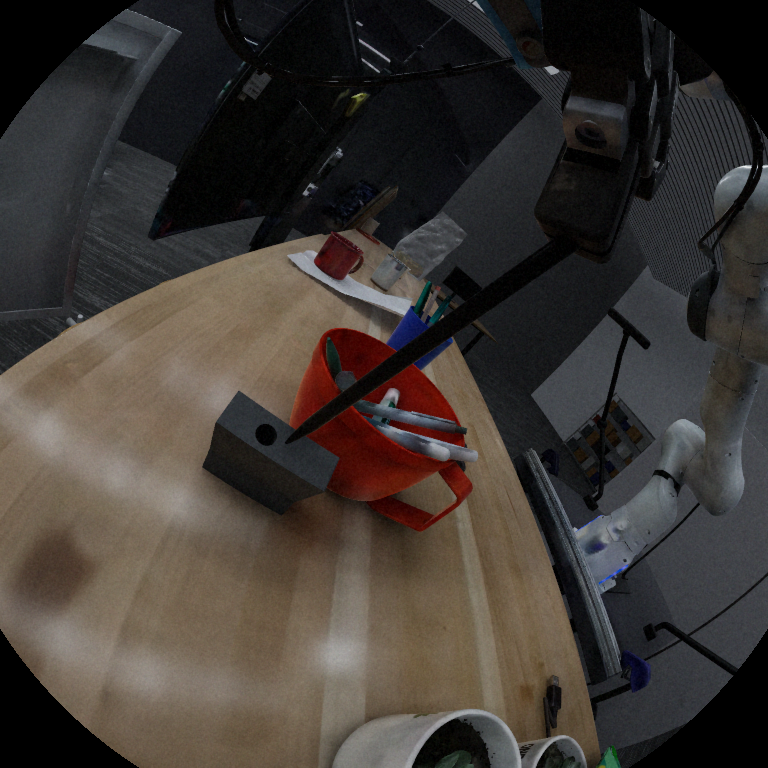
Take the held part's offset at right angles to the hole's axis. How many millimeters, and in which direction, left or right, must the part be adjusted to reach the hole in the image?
9.6 mm, left
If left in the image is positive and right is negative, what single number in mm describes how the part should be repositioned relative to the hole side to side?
+9.6 mm
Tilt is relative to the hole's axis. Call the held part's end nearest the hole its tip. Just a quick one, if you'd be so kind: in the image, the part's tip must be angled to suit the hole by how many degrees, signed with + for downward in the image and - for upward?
-9°
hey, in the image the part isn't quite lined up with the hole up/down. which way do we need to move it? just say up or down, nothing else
up
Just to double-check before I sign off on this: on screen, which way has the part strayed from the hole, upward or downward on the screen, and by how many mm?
Downward, 2.3 mm
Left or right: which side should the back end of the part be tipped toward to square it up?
Left
